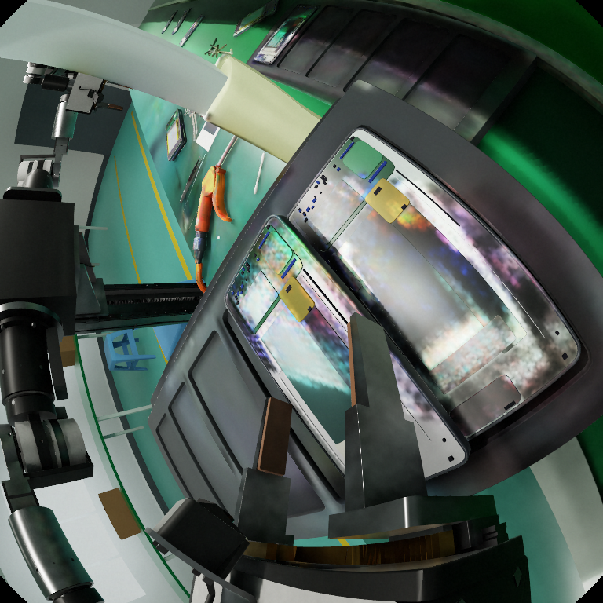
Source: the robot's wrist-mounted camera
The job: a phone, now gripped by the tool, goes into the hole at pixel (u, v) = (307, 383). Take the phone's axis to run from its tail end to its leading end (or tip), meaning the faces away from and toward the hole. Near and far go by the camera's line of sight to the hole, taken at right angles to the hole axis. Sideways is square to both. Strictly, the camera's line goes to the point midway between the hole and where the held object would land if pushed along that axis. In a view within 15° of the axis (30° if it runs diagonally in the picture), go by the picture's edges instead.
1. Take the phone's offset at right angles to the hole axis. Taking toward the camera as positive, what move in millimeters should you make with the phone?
-28.2 mm

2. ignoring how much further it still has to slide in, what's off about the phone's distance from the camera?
it's too close

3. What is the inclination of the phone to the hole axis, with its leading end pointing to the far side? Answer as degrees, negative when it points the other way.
-4

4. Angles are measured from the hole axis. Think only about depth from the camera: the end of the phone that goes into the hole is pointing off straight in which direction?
Toward the camera

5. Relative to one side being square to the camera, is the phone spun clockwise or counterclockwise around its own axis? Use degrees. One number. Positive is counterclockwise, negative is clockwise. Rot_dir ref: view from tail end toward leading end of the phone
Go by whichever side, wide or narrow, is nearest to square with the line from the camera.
10

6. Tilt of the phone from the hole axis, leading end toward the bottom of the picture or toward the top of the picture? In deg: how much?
4 deg up

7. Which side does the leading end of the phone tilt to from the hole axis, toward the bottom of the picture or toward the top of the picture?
up

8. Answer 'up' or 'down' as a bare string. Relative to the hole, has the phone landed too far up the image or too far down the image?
up

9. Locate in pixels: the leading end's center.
[328, 364]

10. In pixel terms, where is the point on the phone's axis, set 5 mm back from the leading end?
[323, 366]

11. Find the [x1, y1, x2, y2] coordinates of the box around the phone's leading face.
[229, 209, 476, 494]

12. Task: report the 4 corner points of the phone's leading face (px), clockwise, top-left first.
[280, 209], [476, 451], [367, 494], [229, 298]

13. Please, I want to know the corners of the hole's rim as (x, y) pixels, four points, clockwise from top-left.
[272, 240], [440, 468], [339, 506], [220, 317]

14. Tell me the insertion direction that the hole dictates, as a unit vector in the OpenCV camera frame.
[0.62, -0.05, 0.78]

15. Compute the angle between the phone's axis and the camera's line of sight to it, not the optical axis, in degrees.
40

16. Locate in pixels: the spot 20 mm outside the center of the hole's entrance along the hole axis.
[286, 392]

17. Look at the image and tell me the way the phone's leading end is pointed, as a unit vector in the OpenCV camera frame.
[0.63, -0.14, 0.76]

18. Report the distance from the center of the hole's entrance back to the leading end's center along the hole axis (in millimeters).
9.3

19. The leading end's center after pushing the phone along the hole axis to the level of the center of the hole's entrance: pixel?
[337, 360]

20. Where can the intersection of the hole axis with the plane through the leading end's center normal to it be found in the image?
[298, 387]
